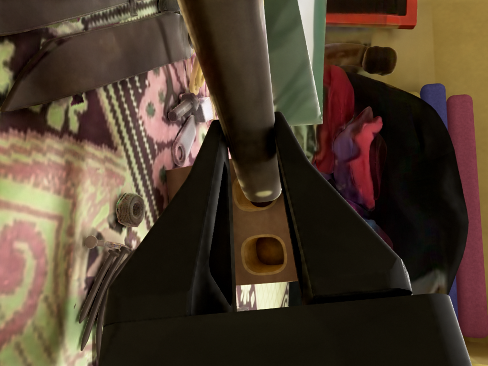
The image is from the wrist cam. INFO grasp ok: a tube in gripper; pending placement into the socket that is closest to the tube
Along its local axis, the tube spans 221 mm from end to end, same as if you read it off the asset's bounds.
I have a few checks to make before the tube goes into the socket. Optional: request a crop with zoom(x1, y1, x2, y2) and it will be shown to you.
zoom(170, 110, 320, 260)
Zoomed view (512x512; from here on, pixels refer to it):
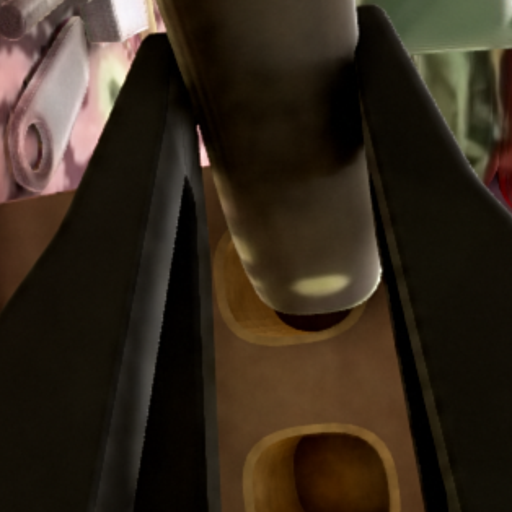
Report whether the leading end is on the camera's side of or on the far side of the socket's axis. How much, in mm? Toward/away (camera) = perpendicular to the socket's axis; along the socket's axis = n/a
Camera's side, 4.7 mm
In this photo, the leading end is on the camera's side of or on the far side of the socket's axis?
Camera's side
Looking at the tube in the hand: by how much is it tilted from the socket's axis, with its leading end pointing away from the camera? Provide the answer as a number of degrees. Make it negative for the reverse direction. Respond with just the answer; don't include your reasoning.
9.8
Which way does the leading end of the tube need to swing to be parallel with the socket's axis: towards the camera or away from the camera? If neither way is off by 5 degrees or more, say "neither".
Towards
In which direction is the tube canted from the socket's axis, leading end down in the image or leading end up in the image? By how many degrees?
Down, 19.3 degrees
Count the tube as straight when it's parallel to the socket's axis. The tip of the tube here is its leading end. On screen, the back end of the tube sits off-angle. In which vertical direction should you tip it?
Down
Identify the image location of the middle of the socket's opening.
(289,276)
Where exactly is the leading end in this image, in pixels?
(316,265)
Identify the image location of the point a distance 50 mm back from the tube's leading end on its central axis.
(282,111)
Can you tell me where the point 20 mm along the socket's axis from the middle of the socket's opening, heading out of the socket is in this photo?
(247,275)
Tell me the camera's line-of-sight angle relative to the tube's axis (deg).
20.2 degrees
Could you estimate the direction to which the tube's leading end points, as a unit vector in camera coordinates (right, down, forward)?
[0.12, 0.35, 0.93]
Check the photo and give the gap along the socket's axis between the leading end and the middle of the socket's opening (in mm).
2.9 mm
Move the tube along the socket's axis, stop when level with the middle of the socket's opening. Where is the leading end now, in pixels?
(321,265)
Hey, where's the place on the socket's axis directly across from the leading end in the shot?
(284,275)
